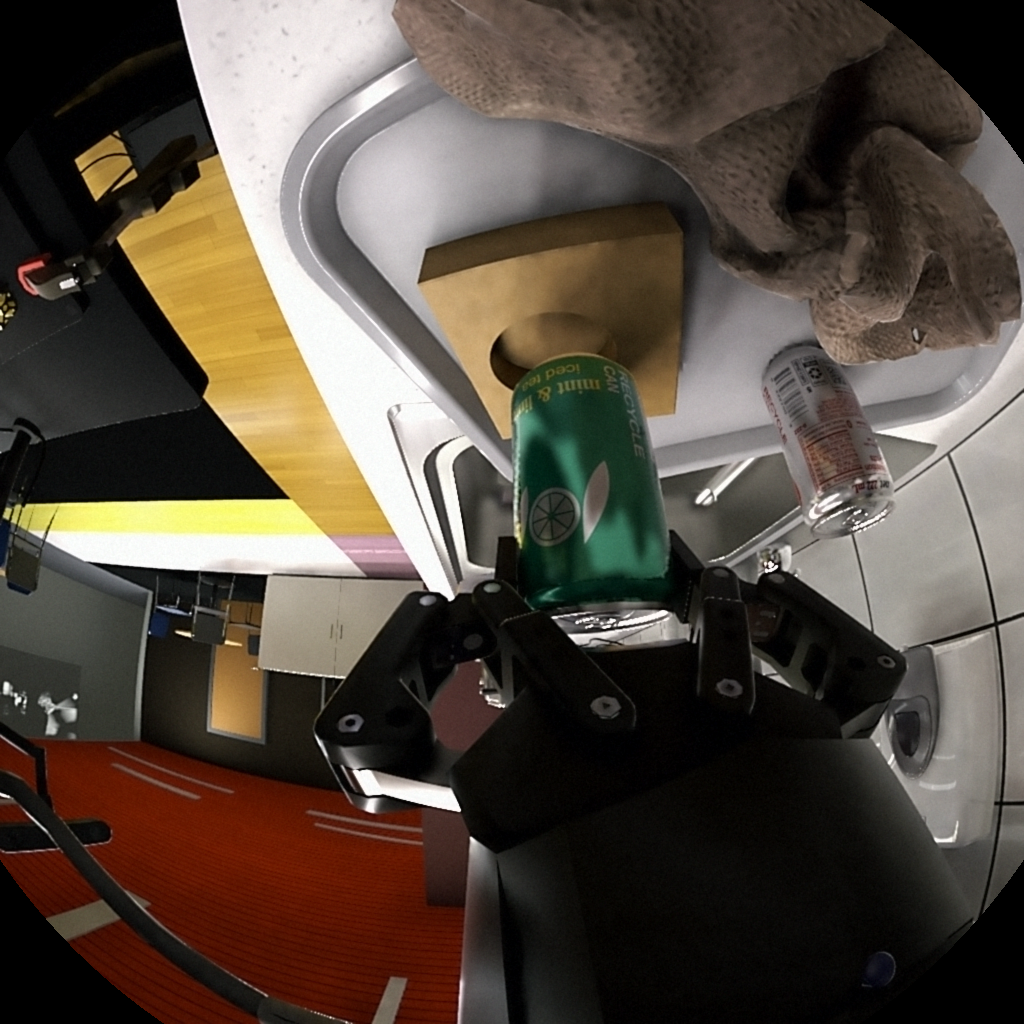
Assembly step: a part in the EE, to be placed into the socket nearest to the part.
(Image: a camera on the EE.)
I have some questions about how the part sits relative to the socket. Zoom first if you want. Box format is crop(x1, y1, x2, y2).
crop(210, 170, 710, 670)
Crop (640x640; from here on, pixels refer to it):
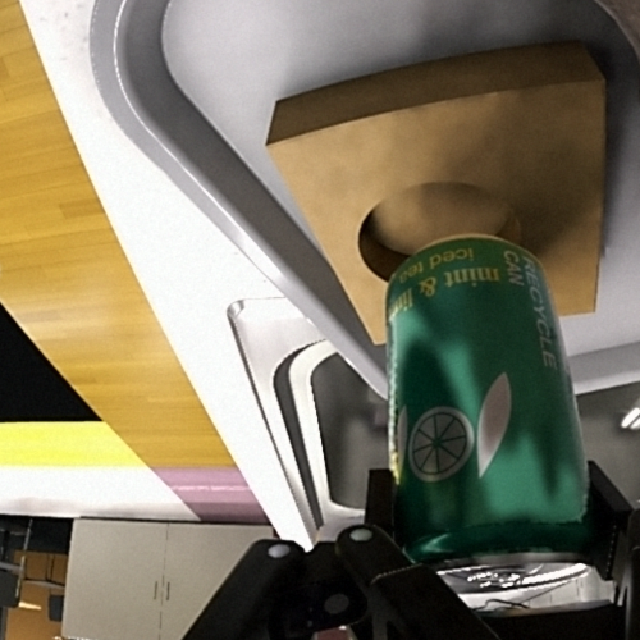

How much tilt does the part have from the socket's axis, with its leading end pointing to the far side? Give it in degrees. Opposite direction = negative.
0

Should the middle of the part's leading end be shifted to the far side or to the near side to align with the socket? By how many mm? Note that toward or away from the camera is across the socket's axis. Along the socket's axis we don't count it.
Near side, 4 mm

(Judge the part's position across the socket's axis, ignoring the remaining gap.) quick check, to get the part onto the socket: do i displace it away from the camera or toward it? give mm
toward the camera, 4 mm

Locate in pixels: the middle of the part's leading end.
[465, 277]

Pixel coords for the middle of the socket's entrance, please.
[439, 243]

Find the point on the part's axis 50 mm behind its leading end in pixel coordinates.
[481, 402]

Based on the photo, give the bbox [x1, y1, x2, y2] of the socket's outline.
[358, 181, 520, 293]

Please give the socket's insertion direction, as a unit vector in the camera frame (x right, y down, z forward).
[-0.02, -0.92, 0.40]

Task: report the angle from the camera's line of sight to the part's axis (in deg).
50 degrees

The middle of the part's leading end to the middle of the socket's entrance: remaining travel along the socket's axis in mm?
14 mm

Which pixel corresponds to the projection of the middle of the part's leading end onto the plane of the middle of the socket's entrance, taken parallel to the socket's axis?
[461, 248]

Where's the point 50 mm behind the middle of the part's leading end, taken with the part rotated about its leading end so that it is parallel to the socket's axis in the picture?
[480, 402]
